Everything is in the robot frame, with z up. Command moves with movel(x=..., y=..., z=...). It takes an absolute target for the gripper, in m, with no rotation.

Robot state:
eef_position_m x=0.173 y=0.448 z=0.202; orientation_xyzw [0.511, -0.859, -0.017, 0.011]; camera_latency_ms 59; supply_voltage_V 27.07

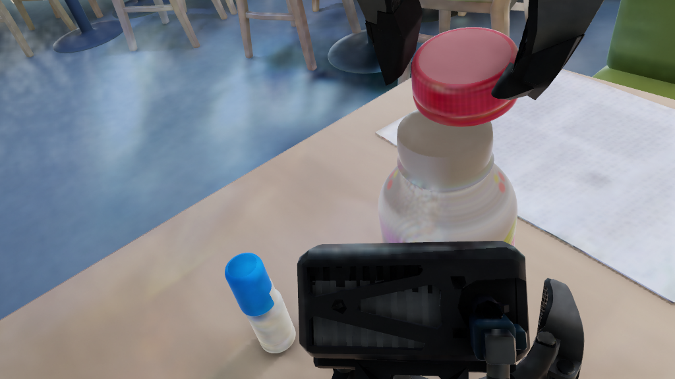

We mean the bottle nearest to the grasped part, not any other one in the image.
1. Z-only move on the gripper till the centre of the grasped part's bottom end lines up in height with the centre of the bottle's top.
movel(x=0.173, y=0.448, z=0.193)
